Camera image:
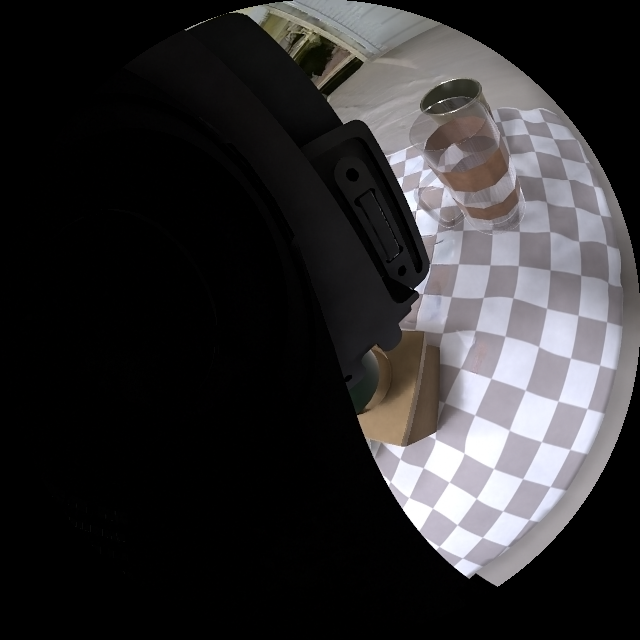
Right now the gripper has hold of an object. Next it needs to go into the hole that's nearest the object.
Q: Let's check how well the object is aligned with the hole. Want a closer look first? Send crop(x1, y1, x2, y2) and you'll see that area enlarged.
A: crop(270, 230, 470, 430)
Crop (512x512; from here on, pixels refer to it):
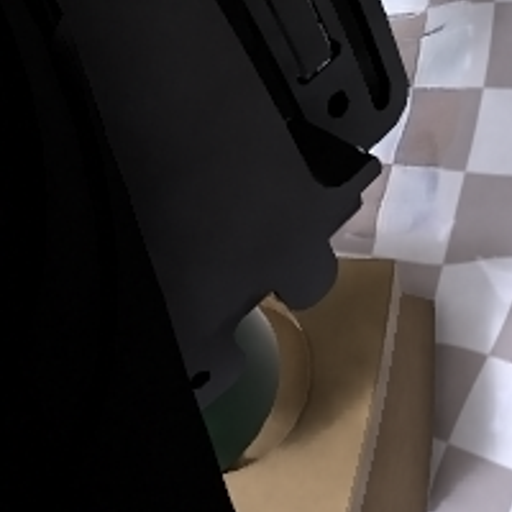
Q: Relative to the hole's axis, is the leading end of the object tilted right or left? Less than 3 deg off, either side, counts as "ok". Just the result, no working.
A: Right
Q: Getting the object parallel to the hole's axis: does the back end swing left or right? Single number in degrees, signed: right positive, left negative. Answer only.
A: 6.1
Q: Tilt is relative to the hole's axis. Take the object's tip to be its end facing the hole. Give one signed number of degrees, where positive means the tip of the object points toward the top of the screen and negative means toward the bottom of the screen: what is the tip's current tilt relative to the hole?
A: -9.1
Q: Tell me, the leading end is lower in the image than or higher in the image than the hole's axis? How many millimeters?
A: 10.7 mm lower
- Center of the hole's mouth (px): (211, 376)
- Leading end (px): (173, 385)
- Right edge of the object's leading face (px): (280, 357)
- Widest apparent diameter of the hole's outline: 200 px
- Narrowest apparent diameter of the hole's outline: 175 px
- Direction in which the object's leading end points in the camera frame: [0.55, 0.60, 0.57]
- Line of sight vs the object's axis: 40.7 deg
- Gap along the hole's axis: 25.7 mm
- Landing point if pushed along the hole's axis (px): (202, 406)
